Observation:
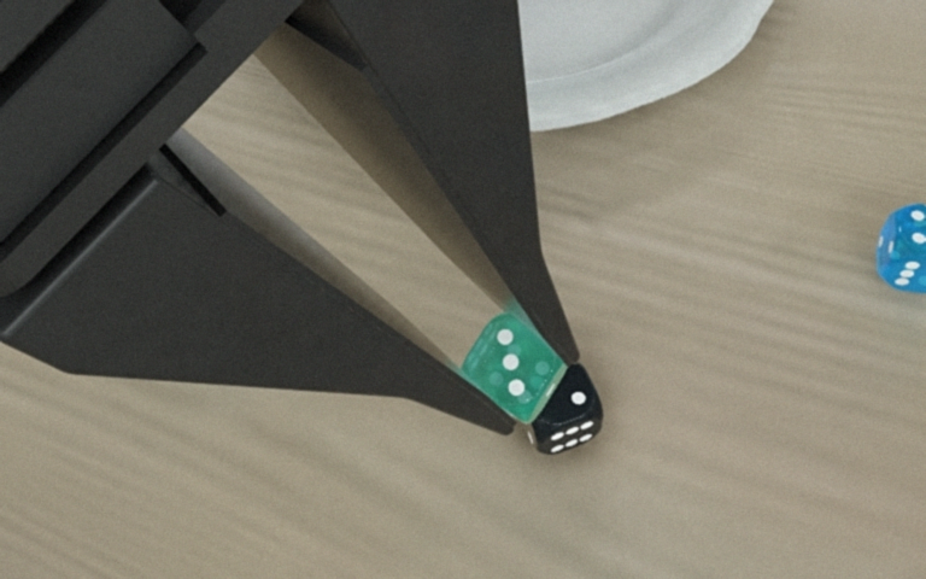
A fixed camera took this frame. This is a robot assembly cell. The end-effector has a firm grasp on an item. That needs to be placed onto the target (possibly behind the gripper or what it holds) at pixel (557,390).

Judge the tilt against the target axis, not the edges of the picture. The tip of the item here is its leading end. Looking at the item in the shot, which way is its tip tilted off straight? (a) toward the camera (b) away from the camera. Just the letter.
b
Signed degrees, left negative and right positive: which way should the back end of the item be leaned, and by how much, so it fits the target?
+4°
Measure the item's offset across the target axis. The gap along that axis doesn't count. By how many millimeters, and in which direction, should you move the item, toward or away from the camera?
2 mm away from the camera
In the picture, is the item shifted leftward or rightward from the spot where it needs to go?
It's shifted leftward.
